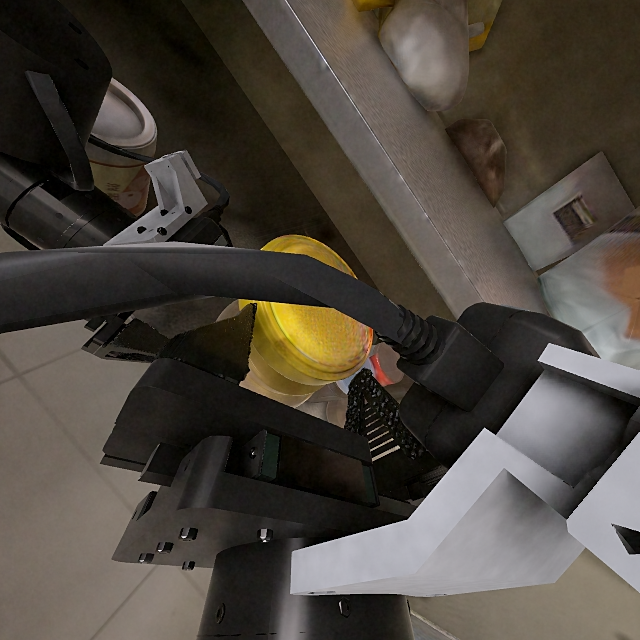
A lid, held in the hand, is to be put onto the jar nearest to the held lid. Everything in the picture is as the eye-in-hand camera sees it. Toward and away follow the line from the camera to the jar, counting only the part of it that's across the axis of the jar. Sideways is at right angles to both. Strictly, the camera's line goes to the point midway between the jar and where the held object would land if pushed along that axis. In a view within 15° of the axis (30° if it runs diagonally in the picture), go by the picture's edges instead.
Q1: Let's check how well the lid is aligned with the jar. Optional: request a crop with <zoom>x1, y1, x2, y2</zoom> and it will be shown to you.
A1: <zoom>180, 210, 390, 420</zoom>
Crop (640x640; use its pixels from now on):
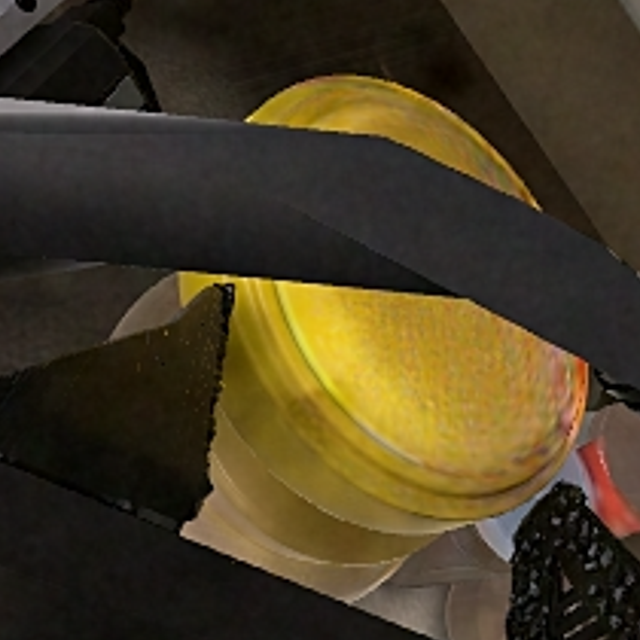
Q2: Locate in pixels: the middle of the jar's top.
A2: (357, 376)
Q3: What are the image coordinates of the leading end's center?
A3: (394, 307)
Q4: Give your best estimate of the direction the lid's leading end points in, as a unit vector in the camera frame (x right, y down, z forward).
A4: [-0.63, 0.32, 0.70]
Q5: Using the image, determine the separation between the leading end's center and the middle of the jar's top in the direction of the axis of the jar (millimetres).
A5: 35.0 mm
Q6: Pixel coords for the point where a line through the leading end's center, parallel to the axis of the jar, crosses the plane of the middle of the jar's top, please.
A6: (330, 352)
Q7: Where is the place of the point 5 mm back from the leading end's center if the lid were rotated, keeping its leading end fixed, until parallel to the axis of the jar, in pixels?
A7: (405, 300)
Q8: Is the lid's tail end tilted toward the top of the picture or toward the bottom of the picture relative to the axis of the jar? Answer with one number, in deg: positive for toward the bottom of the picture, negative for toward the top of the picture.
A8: 3
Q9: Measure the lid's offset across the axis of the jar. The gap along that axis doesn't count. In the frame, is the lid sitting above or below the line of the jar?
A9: Above
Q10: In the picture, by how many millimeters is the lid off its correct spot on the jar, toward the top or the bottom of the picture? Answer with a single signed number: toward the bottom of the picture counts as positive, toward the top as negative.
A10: -10.6 mm
